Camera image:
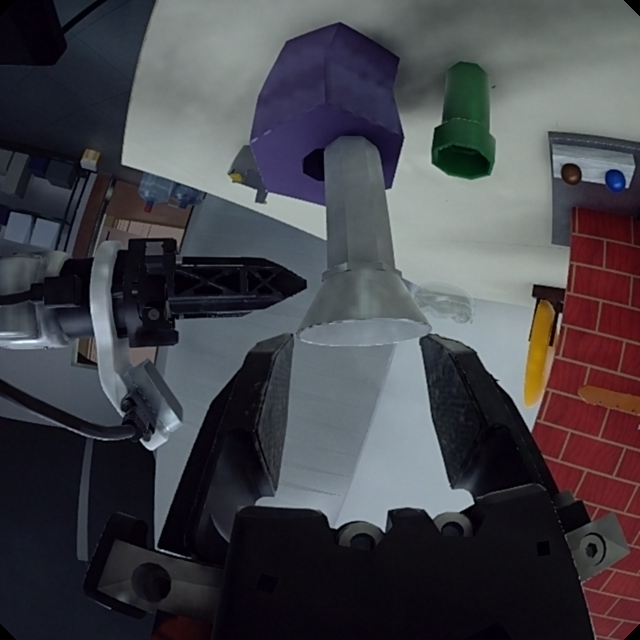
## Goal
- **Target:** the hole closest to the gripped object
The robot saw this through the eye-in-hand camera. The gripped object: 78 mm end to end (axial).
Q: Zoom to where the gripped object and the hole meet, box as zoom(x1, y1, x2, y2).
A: zoom(180, 60, 440, 320)
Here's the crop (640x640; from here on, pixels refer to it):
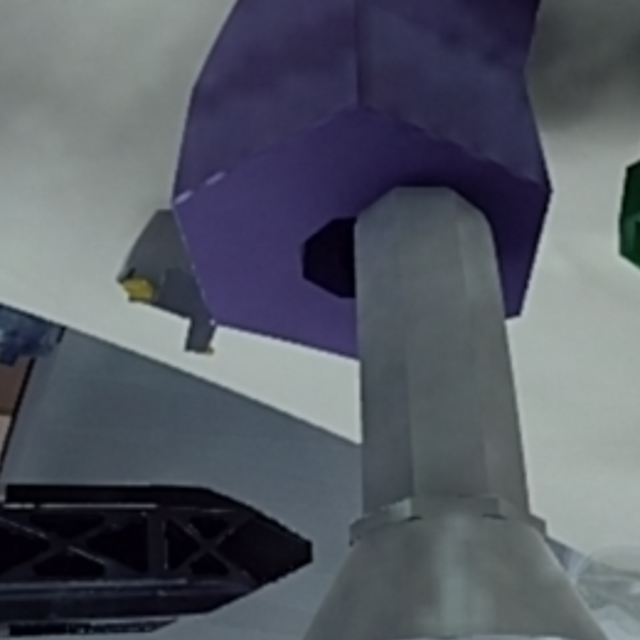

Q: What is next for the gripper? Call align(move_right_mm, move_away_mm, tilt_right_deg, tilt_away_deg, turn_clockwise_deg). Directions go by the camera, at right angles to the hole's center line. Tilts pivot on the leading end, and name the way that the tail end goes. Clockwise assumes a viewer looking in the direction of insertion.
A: align(-10.2, 9.3, 0, 1, 0)
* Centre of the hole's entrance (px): (364, 260)
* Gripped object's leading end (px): (419, 228)
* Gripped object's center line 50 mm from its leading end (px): (441, 482)
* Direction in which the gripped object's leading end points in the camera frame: [-0.01, -0.97, 0.24]
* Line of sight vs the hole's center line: 49°
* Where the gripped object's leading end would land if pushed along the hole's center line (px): (419, 223)
